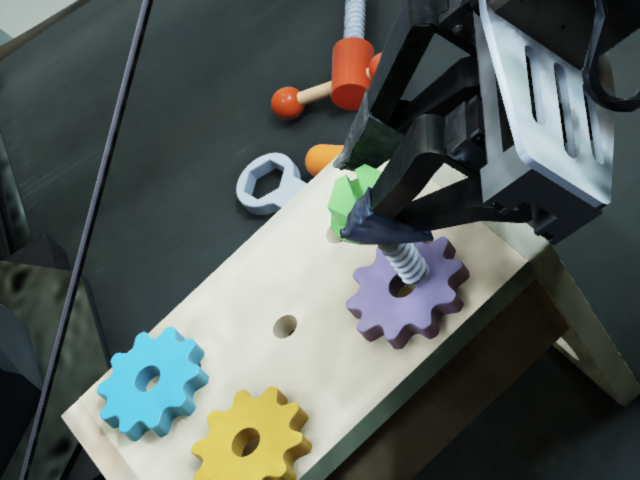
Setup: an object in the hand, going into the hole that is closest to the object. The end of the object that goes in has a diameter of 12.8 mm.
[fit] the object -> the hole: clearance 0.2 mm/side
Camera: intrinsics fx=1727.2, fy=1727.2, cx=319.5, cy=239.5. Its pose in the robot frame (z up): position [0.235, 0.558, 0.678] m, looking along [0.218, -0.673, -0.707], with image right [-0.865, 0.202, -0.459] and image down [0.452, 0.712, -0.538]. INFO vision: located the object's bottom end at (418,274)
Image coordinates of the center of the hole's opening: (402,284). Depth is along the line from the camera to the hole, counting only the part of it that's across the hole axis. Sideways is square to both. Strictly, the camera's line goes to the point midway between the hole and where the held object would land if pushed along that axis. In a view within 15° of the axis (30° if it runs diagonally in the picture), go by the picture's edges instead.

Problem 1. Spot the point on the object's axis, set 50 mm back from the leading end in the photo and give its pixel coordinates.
(368,203)
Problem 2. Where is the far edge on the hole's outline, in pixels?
(395,274)
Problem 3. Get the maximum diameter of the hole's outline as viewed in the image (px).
32 px
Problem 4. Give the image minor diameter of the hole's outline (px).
23 px
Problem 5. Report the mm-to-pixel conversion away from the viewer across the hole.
1.8
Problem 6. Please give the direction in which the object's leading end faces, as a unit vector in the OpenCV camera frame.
[0.44, 0.58, 0.68]
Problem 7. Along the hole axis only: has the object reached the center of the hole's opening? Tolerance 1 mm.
Yes
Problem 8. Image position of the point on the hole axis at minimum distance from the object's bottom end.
(402,283)
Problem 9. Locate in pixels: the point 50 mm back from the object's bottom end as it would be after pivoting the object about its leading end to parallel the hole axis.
(365,208)
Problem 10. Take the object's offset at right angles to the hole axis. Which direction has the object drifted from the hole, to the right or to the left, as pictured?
It has drifted to the right.
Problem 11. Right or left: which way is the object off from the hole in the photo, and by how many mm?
Right, 7.6 mm
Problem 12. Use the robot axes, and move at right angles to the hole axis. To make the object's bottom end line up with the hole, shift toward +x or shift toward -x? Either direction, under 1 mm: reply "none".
+x
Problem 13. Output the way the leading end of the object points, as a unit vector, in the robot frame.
[0.03, 0.04, -1.00]
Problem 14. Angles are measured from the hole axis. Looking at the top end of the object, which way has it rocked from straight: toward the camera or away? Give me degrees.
Away from the camera, 2°
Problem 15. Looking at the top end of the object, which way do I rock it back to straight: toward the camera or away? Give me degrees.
Toward the camera, 2°
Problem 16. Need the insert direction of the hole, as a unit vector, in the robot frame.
[0.00, 0.00, -1.00]
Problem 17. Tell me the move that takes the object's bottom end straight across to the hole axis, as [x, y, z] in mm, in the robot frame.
[7.8, 0.4, 0.0]
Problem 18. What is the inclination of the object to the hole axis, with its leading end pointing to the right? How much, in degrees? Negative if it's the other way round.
-2
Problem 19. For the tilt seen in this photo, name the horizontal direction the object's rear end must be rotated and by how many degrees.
Left, 2°
